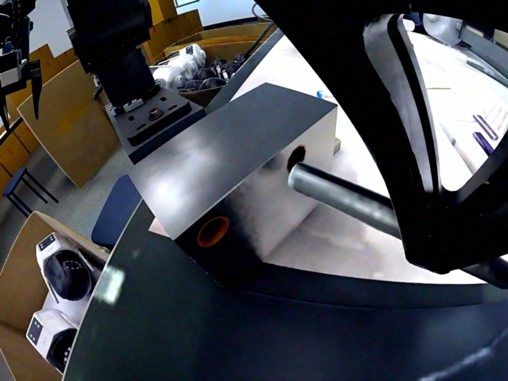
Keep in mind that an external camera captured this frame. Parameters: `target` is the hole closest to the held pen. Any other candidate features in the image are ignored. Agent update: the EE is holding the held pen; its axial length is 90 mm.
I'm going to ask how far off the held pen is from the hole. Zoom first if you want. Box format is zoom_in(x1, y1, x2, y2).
zoom_in(220, 80, 420, 280)
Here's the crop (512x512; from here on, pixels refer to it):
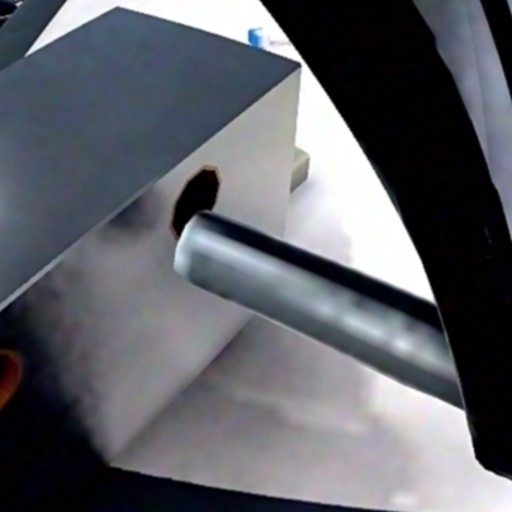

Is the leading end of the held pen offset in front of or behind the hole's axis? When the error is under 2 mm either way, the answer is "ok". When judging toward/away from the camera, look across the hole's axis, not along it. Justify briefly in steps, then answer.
Leading end at [193, 243], hole at [196, 203]
Gap along the axis ≈ 5.3 mm
Pushed straight in, it lands at [162, 226]
Its miss has a component of 18.8 px toward the viewer
Scale that way ≈ 3.45 px/mm
Offset = 18.8 / 3.45 = 5.4 mm
Answer: in front

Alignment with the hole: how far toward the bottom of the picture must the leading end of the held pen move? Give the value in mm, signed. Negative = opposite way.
-5.0

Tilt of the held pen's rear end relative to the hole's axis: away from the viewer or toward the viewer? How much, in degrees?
3° away
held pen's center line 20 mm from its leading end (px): [335, 305]
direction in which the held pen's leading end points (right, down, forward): [-0.77, -0.38, 0.51]
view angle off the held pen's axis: 67°
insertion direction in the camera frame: [-0.69, -0.49, 0.54]
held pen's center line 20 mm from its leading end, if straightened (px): [324, 323]
